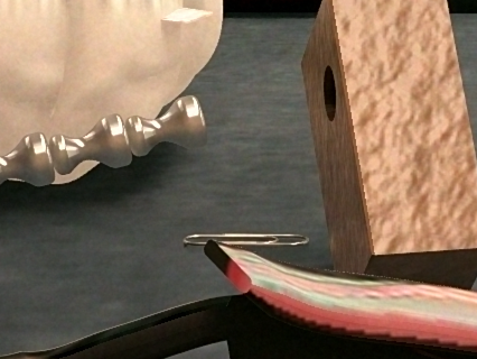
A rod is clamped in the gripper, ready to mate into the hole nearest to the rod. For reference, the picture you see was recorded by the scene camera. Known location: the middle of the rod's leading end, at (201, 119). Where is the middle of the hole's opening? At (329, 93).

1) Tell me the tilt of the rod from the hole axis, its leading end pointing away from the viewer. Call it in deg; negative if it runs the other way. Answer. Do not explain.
-2
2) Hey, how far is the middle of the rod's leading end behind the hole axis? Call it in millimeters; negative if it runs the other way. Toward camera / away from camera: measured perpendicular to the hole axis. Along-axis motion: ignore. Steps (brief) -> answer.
Leading end at (201, 119), hole at (329, 93)
Gap along the axis ≈ 26.6 mm
Pushed straight in, it lands at (327, 112)
Its miss has a component of 3.3 px away from the viewer
Scale that way ≈ 1.04 px/mm
Offset = 3.3 / 1.04 = 3.2 mm
Answer: +3.2
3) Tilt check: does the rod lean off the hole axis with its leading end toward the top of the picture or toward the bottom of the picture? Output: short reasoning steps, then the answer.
Leading end at (201, 119)
30 mm back along its center line: (59, 155)
If it were straight, that would be at (56, 128)
The difference has a component of 27.6 px toward the bottom of the picture
At about 4.92 px/mm, that's 27.6 / 4.92 = 5.6 mm
Its tail end leans asin(5.6 / 30) = 11° that way, so its leading end points toward the top of the picture
Answer: Up
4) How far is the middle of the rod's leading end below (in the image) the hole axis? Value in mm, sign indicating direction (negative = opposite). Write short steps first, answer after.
Leading end at (201, 119), hole at (329, 93)
Gap along the axis ≈ 26.6 mm
Pushed straight in, it lands at (327, 112)
Its miss has a component of 18.7 px toward the bottom of the picture
Scale that way ≈ 4.84 px/mm
Offset = 18.7 / 4.84 = 3.9 mm
Answer: +3.9
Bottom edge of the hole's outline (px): (331, 121)
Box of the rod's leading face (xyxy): [194, 94, 208, 145]
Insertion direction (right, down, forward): [0.97, -0.06, 0.22]
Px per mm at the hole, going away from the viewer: 1.0
